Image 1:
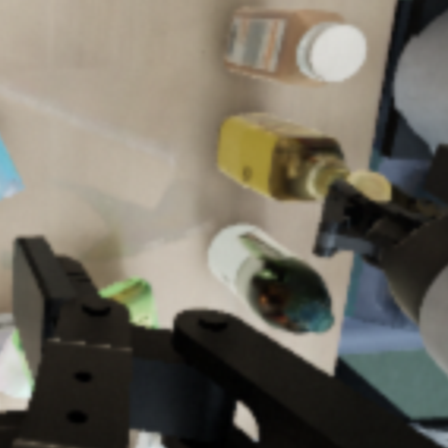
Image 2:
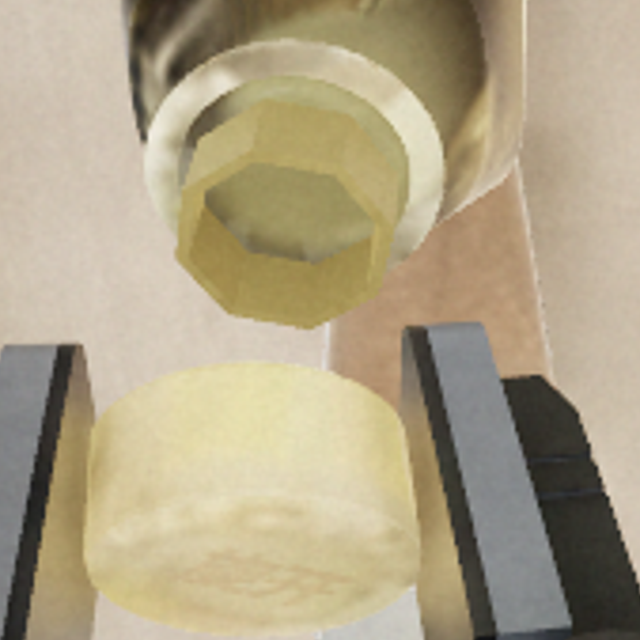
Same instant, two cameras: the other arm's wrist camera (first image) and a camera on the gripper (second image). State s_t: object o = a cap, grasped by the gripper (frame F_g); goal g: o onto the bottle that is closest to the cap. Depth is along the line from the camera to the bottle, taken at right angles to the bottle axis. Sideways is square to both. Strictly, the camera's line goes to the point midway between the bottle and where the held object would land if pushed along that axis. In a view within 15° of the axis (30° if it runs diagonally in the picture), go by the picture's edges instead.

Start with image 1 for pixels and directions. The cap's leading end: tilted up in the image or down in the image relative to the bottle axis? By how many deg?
Down, 8°

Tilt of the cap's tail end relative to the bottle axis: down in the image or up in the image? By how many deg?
Up, 8°

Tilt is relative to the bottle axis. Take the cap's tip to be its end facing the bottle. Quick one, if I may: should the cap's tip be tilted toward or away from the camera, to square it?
Toward

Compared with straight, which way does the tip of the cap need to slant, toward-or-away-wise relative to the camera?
Toward the camera

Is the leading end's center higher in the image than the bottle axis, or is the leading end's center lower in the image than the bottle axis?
Higher
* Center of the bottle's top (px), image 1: [339, 184]
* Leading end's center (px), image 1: [361, 190]
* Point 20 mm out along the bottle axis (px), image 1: [354, 191]
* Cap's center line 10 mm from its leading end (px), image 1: [368, 191]
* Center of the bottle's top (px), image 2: [282, 245]
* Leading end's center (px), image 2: [246, 445]
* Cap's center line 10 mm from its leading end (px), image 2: [248, 539]
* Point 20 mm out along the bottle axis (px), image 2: [256, 370]
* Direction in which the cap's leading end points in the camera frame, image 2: [-0.01, -0.71, 0.70]
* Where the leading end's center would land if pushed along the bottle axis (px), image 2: [282, 268]
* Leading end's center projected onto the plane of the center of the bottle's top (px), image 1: [340, 180]

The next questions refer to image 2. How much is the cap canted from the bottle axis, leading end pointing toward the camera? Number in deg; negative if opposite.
10

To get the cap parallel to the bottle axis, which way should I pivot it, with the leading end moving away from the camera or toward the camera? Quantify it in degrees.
Away, 10°
